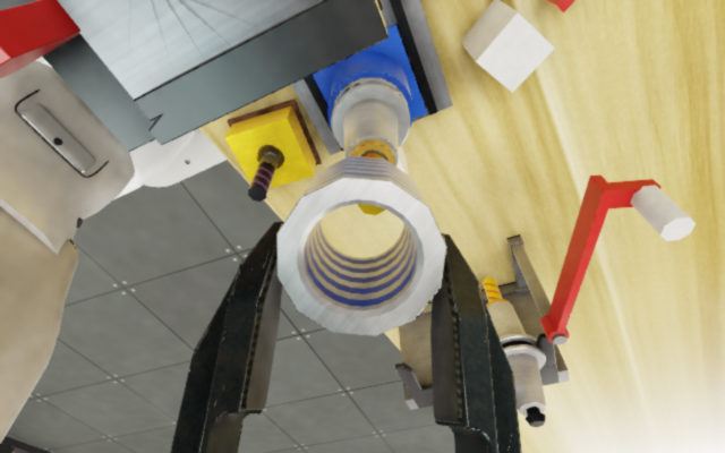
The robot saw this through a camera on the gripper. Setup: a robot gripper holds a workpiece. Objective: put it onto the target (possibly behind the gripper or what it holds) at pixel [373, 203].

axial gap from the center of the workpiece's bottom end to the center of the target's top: 9.4 mm
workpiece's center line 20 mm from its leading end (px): (361,234)
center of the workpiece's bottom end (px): (362,217)
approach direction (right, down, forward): [0.00, -0.62, 0.78]
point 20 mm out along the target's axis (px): (374,235)

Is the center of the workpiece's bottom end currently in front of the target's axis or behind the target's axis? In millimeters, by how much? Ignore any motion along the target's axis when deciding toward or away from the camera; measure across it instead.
0.3 mm in front

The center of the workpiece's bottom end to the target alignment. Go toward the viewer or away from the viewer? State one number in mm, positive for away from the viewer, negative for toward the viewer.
0.3

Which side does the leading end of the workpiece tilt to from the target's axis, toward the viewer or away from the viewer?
away
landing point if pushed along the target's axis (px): (362,203)
